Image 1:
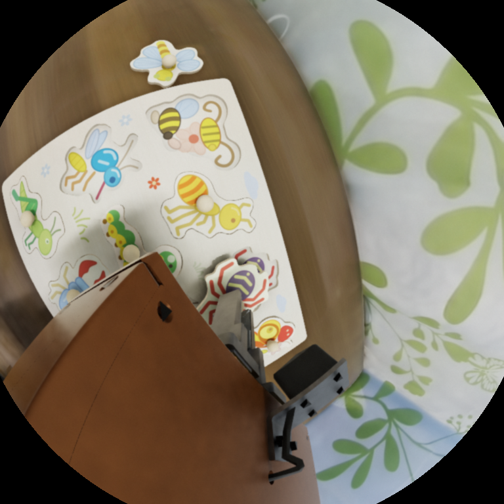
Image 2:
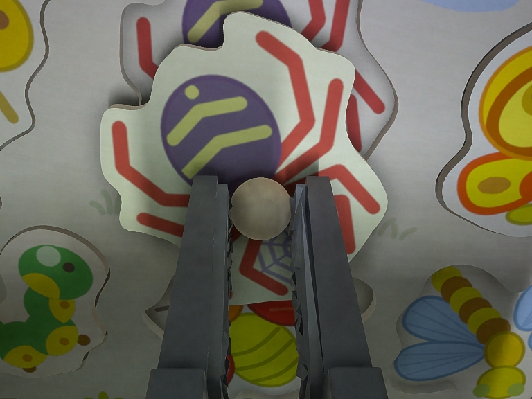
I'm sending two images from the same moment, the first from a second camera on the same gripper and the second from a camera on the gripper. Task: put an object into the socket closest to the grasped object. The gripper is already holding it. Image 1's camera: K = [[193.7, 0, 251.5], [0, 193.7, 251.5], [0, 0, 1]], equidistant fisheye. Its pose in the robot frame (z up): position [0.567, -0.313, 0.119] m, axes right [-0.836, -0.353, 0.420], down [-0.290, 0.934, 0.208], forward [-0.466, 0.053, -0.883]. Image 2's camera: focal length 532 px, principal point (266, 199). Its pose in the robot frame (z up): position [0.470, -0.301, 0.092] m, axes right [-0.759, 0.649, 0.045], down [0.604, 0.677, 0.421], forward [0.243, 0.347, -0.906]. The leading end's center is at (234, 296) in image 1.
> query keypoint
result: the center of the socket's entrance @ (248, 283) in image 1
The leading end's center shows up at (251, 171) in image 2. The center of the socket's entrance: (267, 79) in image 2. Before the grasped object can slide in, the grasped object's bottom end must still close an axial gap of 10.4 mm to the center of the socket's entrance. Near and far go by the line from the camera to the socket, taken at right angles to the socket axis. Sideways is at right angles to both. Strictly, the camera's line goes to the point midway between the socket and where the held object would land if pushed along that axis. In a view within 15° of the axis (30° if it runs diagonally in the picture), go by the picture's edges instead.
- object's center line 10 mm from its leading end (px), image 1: (238, 301)
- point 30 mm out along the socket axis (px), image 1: (265, 297)
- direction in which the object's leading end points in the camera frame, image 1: [-0.43, -0.20, 0.88]
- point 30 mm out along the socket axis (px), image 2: (275, 117)
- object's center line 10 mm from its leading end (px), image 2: (252, 189)
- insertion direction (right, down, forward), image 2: [-0.04, -0.42, 0.91]
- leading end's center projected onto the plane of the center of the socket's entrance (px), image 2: (250, 155)
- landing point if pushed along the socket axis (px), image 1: (230, 291)

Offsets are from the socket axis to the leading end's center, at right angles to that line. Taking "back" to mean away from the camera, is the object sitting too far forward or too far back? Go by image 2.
too far back

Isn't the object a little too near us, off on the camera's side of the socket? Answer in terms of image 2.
No

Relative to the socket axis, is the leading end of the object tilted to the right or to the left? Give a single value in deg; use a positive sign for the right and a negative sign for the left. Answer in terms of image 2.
0

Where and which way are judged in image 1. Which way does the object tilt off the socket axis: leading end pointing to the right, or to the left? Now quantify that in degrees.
1° left
